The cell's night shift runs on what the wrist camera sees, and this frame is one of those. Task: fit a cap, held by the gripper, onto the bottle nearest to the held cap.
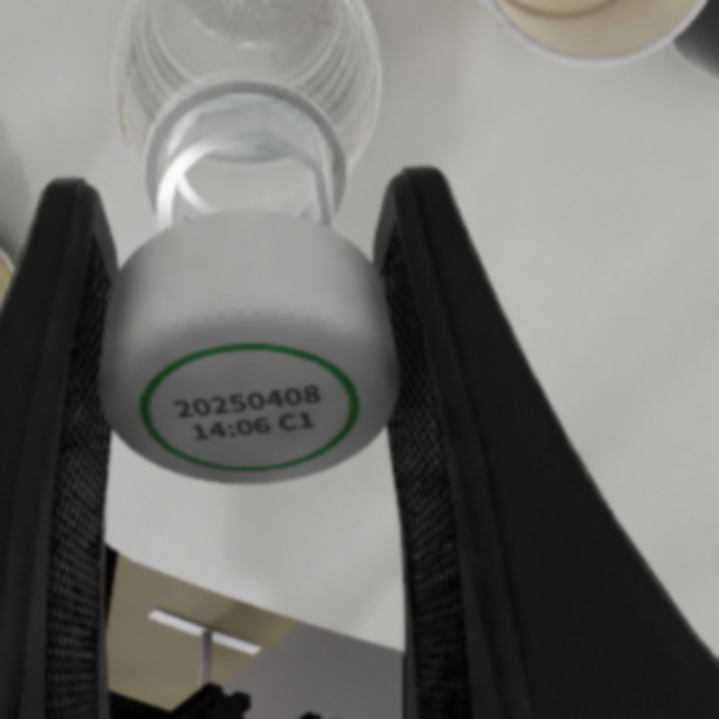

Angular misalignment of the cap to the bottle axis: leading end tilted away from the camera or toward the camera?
toward
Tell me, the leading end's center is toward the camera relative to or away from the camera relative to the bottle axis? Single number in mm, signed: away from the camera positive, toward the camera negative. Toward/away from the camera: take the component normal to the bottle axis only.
-0.5
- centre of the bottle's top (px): (245, 213)
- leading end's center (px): (247, 312)
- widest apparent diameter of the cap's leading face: 276 px
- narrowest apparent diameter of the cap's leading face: 187 px
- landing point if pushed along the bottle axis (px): (246, 210)
